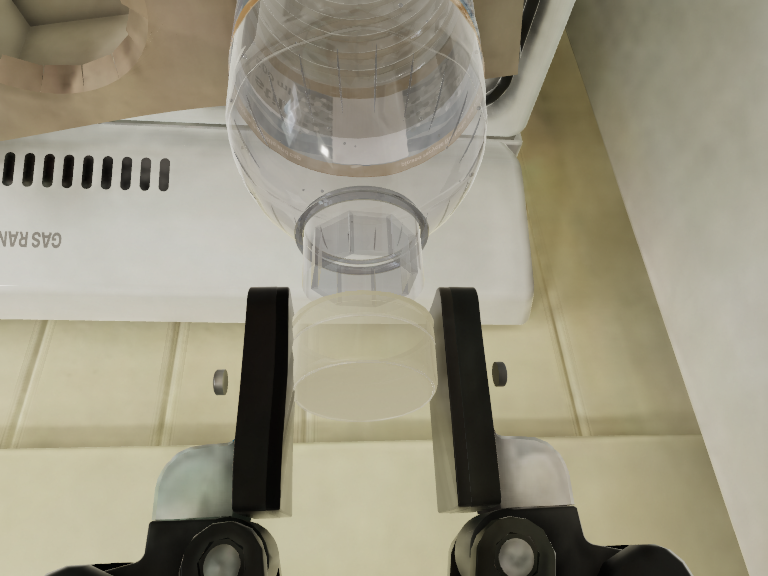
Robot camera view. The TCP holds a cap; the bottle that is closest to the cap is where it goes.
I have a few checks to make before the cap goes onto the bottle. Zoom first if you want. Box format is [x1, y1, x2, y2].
[240, 200, 460, 420]
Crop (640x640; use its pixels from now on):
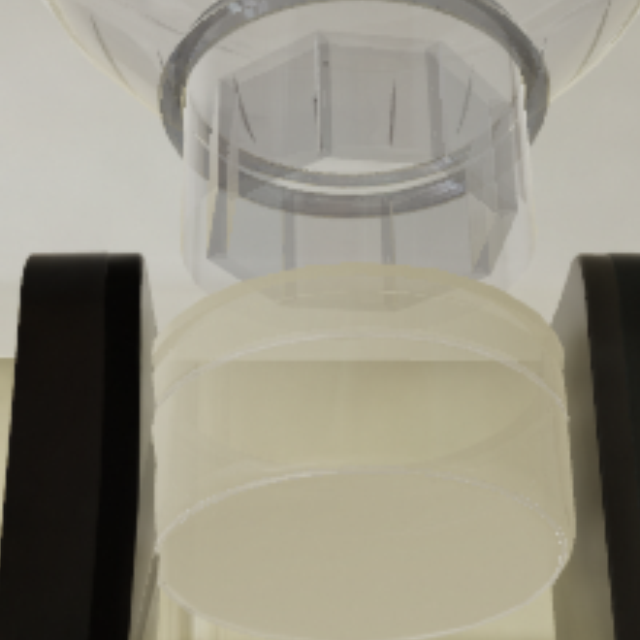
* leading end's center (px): [356, 380]
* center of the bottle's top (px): [359, 235]
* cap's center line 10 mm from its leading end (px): [359, 518]
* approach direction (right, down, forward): [-0.05, -0.85, 0.53]
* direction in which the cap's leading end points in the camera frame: [-0.04, -0.82, 0.57]
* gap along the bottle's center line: 11.8 mm
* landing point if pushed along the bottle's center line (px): [351, 229]

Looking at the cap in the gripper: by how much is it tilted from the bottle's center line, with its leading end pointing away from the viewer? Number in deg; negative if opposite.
3

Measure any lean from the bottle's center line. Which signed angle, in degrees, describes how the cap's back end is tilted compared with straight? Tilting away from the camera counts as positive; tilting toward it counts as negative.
-3°

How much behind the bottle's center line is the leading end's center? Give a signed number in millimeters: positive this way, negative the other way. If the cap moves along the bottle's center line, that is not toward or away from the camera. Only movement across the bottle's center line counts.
-0.7
